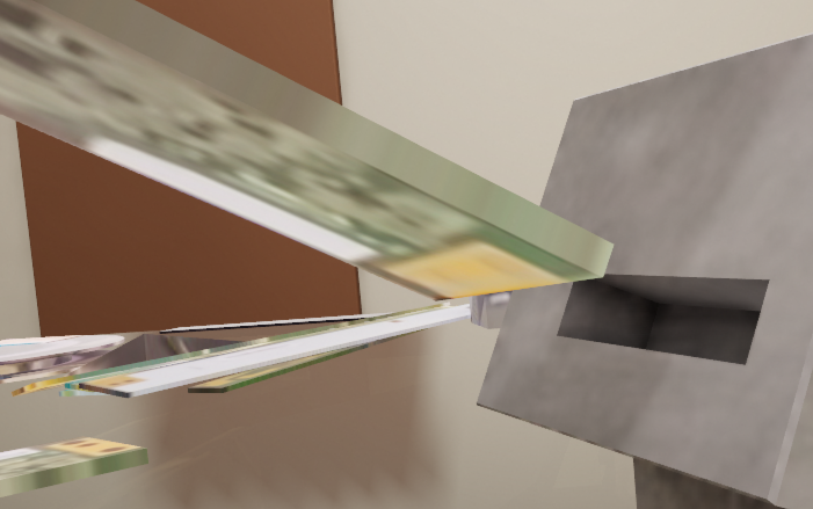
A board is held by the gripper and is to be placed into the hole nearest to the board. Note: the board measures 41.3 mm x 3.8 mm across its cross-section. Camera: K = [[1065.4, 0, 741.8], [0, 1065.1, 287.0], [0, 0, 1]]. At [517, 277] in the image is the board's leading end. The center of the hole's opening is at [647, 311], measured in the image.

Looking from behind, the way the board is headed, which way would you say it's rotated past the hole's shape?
Counterclockwise.
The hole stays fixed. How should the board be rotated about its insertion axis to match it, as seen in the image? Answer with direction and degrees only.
clockwise 7 degrees
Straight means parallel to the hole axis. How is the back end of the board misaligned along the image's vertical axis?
Tilted up
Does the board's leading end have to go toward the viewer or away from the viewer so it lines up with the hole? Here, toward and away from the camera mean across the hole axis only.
Toward
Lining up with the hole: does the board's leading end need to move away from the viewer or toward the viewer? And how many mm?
Toward, 7.5 mm
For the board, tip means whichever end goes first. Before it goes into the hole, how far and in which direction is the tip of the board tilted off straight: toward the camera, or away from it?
2° away from the camera
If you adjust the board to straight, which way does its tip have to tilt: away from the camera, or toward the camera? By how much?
Toward the camera, 2 degrees
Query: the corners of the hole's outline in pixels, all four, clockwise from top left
[576, 272], [769, 279], [745, 365], [556, 335]
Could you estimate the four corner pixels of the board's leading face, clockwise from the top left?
[451, 277], [614, 244], [603, 277], [441, 303]
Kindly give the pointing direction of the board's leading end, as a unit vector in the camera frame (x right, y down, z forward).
[0.73, 0.39, 0.55]
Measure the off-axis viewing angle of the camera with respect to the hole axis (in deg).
62°
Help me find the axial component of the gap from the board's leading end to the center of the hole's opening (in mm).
14.1 mm
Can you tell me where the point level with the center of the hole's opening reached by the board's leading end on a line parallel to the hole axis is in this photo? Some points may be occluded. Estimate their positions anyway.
[617, 312]
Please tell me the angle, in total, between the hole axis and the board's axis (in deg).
5°
